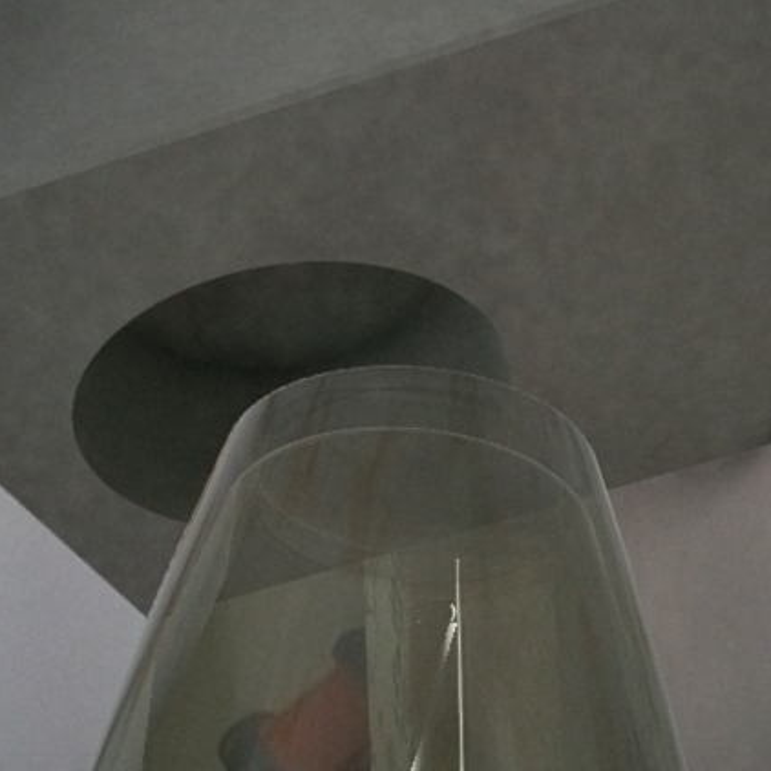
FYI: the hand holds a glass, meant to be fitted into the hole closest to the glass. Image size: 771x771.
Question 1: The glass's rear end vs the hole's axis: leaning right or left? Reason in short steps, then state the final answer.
Leading end at (410, 472)
30 mm back along its center line: (396, 683)
If it were straight, that would be at (453, 678)
The difference has a component of 56.7 px left
At about 8.0 px/mm, that's 56.7 / 8.0 = 7.1 mm
Its rear end leans asin(7.1 / 30) = 14° that way, so its leading end points right
Final answer: Left

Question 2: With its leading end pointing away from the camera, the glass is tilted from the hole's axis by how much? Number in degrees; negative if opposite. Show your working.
If it were straight, the glass would be seen about 58° from end-on
It's seen about 59° from end-on
Its rear end leans 59 - 58 = 1° away from the camera, so its leading end points towards the camera
Final answer: -1

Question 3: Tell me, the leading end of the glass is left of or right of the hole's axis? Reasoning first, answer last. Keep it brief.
Leading end at (410, 472), hole at (299, 416)
Gap along the axis ≈ 17.4 mm
Pushed straight in, it lands at (391, 379)
Its miss has a component of 96.1 px right
Scale that way ≈ 6.21 px/mm
Offset = 96.1 / 6.21 = 15.5 mm
Final answer: Right

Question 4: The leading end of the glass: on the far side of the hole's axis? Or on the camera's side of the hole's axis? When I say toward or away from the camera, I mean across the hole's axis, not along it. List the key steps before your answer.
Leading end at (410, 472), hole at (299, 416)
Gap along the axis ≈ 17.4 mm
Pushed straight in, it lands at (391, 379)
Its miss has a component of 20.0 px towards the camera
Scale that way ≈ 3.75 px/mm
Offset = 20.0 / 3.75 = 5.3 mm
Final answer: Camera's side
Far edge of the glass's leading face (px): (418, 558)
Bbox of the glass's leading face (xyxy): [228, 360, 597, 558]
